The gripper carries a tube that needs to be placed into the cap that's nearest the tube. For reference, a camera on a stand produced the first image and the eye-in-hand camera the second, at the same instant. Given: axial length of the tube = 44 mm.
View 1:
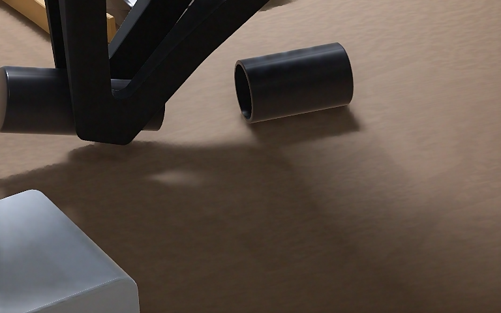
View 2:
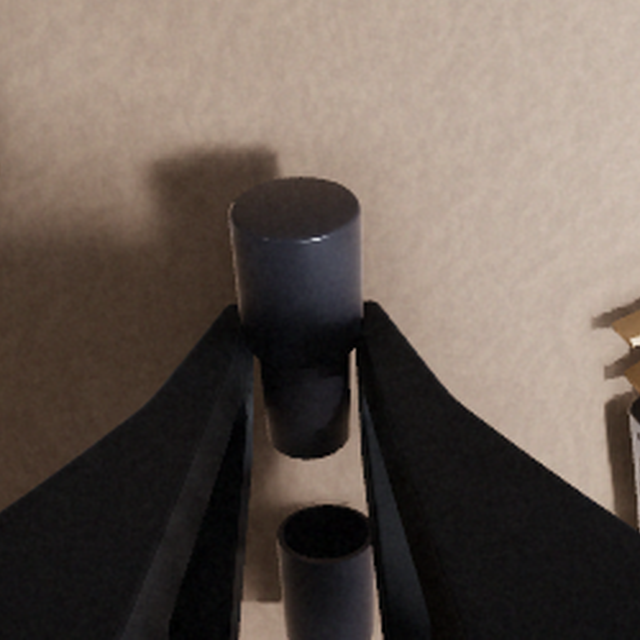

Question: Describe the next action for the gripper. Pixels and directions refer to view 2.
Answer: Tilt the tube's rear end 14° further from the camera, pivoting on its leading end. Shift the tube 2 mm to the right and 2 mm further from the camera. Then push it straight in.
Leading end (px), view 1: (157, 106)
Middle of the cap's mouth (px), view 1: (243, 91)
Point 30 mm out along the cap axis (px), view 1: (137, 111)
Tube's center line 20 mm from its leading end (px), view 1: (85, 102)
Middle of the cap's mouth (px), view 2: (325, 531)
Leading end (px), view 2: (309, 430)
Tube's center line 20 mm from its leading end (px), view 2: (303, 340)
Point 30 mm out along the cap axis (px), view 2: (320, 398)
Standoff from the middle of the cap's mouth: 25 mm
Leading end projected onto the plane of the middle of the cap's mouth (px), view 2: (314, 538)
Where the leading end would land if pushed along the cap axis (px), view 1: (245, 89)
